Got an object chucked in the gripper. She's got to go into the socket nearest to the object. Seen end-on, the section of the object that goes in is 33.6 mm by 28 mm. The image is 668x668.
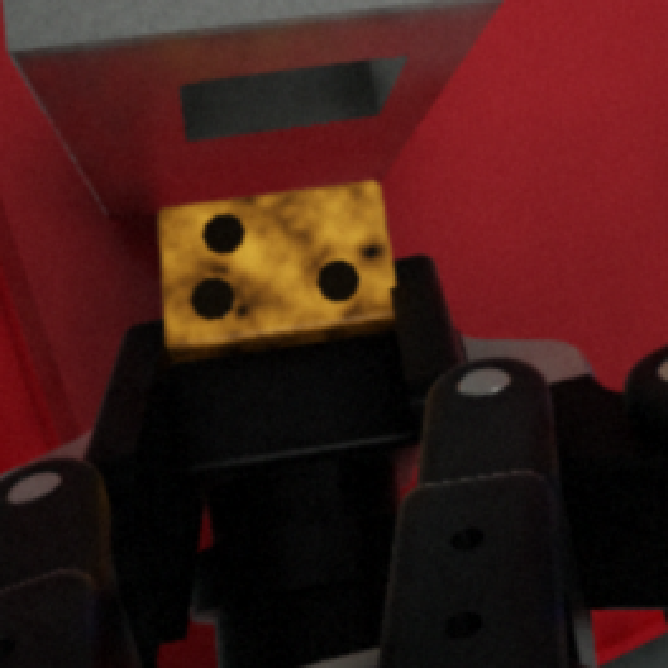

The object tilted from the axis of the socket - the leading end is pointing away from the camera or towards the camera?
Away

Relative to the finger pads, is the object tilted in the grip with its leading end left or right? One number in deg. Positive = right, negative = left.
+3

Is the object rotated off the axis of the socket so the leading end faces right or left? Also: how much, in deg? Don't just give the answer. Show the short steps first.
Leading end at (275, 238)
50 mm back along its center line: (321, 635)
If it were straight, that would be at (331, 628)
The difference has a component of 9.5 px left
At about 8.29 px/mm, that's 9.5 / 8.29 = 1.1 mm
Its rear end leans asin(1.1 / 50) = 1° that way, so its leading end points right
Answer: 1 degree right

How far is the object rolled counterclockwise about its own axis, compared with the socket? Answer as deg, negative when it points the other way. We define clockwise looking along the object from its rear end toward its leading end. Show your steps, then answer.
Across its leading end, its midline runs from (171, 252) to (377, 224)
Matched to the socket, that would run from (171, 250) to (376, 226)
So it's rolled about 3° counterclockwise
Answer: +3

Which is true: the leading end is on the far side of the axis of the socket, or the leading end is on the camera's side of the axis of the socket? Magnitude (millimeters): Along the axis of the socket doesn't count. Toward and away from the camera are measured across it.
5.0 mm to the far side

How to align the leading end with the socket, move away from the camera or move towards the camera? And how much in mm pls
5.0 mm towards

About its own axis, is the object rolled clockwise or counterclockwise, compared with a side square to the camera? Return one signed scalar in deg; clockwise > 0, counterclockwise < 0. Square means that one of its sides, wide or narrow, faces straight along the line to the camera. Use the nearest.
0
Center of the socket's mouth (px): (289, 101)
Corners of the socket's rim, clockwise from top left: (177, 83), (410, 54), (378, 115), (186, 142)
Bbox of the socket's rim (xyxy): [177, 54, 410, 142]
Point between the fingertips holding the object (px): (295, 352)
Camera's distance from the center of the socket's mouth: 17.1 cm
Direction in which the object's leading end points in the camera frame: [-0.17, -0.87, 0.47]
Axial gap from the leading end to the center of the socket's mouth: 17.5 mm
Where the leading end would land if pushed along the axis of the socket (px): (257, 114)
